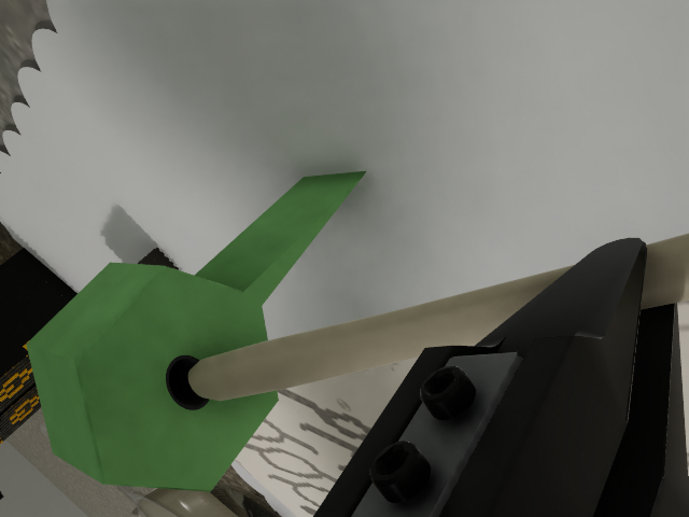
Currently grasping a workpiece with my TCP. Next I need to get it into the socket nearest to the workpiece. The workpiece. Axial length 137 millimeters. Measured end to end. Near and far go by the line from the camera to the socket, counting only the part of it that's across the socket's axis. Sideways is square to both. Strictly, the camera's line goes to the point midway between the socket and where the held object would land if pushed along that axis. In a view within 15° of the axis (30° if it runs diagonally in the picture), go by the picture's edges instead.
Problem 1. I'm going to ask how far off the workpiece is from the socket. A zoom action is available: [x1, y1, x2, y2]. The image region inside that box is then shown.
[120, 290, 330, 500]
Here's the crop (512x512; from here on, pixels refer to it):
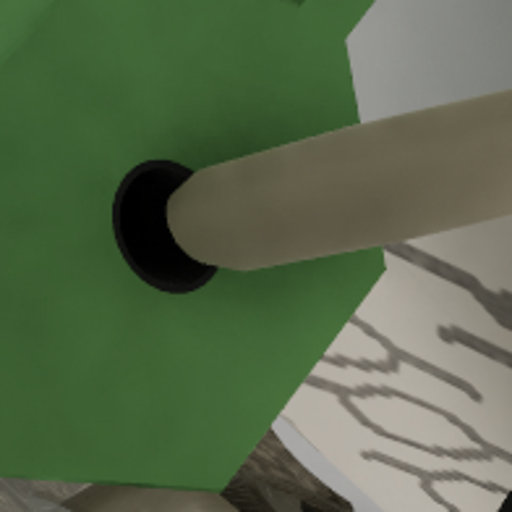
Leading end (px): (191, 227)
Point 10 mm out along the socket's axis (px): (224, 243)
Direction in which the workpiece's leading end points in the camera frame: [-0.73, 0.26, 0.63]
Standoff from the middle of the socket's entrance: 3.9 mm
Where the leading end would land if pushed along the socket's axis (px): (171, 221)
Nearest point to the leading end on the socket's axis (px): (190, 232)
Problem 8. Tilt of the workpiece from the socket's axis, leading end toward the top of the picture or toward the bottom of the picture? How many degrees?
17.2 degrees down
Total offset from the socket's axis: 0.5 mm
